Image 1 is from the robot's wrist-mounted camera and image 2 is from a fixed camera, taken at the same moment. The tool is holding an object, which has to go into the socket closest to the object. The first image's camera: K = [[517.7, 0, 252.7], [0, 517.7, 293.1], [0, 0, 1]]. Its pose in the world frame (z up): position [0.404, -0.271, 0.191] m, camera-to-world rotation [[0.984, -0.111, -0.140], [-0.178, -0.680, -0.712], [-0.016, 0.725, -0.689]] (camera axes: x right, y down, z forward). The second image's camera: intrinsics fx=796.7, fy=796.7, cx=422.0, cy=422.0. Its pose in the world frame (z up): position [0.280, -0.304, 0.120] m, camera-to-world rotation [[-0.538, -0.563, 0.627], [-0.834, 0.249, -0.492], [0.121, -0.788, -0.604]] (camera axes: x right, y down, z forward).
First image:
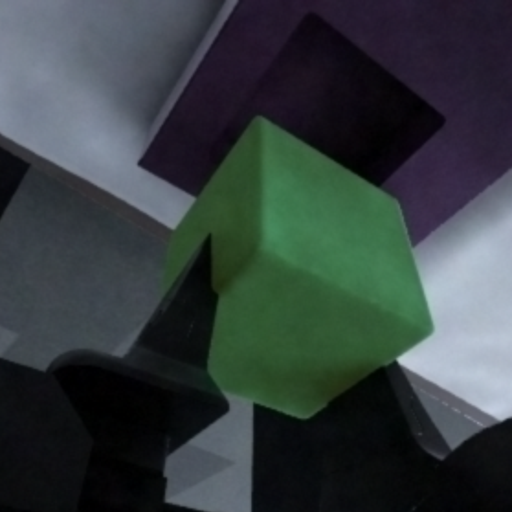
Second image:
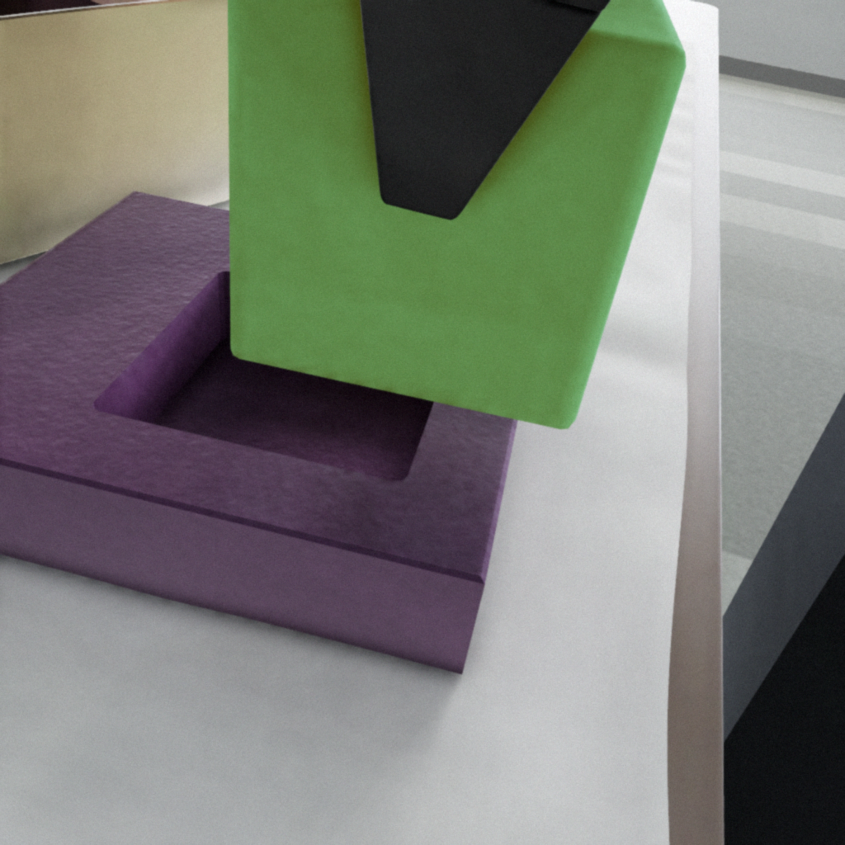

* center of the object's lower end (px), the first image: (280, 217)
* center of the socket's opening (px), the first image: (322, 139)
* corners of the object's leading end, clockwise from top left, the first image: (257, 111), (399, 198), (297, 294), (169, 234)
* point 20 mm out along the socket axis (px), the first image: (326, 171)
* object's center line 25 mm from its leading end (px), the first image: (282, 265)
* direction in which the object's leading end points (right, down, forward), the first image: [0.01, -0.74, 0.67]
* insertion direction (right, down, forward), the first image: [0.02, -0.73, 0.69]
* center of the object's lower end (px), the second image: (427, 316)
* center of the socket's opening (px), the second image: (298, 359)
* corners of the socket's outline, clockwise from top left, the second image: (221, 269), (462, 321), (404, 483), (87, 408)
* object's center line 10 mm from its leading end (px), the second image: (435, 270)
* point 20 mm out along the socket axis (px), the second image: (301, 275)
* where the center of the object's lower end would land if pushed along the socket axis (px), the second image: (418, 384)
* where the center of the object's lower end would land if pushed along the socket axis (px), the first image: (279, 190)

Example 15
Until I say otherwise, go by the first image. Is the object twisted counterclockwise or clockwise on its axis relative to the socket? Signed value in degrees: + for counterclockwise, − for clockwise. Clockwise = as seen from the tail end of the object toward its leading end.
2

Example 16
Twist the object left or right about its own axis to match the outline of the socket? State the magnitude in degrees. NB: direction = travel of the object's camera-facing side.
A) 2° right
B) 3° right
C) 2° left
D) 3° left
A

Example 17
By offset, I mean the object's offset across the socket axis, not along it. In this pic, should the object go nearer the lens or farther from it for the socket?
Nearer

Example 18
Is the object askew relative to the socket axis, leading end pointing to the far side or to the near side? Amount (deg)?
1° to the near side

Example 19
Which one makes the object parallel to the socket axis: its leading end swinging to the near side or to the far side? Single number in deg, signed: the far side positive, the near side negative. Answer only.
1

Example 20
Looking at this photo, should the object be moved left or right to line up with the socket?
It should be moved right.

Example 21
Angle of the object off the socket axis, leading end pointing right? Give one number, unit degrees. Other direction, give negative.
0
